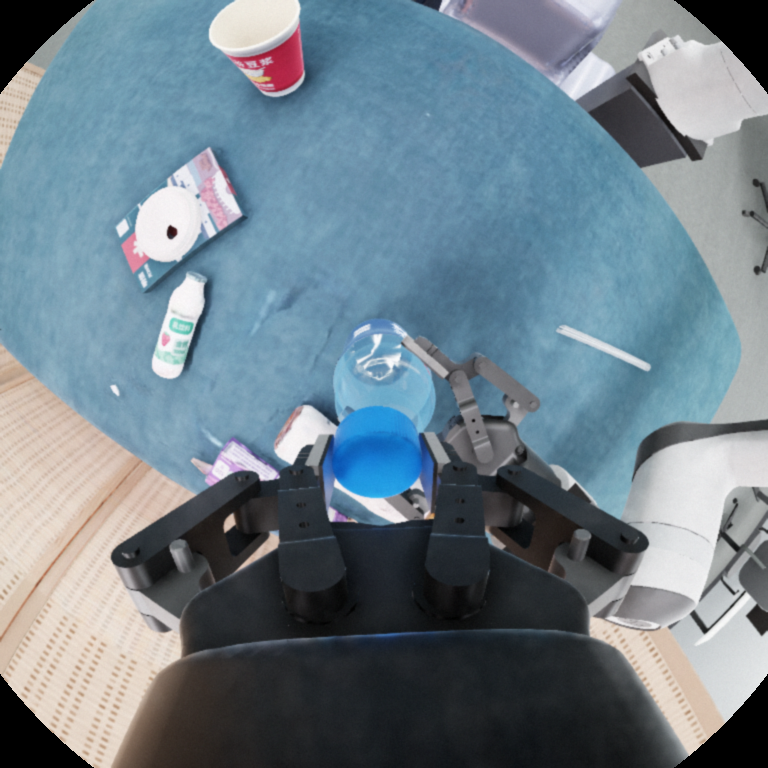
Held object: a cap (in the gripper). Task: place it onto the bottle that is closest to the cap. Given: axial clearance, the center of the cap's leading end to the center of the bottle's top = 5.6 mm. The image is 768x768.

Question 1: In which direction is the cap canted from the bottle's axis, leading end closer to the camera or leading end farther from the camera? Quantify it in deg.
9 degrees closer

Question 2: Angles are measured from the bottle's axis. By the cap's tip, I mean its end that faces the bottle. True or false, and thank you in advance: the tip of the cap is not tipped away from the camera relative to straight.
True

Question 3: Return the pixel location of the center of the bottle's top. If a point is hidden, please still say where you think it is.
(390, 435)

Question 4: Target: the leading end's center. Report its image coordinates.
(376, 441)

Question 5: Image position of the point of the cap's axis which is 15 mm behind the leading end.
(377, 461)

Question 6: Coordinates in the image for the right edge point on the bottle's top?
(424, 431)

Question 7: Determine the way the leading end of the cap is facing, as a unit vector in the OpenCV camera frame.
[-0.04, -0.47, 0.88]

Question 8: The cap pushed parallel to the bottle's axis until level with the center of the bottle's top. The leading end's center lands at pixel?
(376, 435)

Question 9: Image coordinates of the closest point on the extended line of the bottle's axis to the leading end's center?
(391, 440)
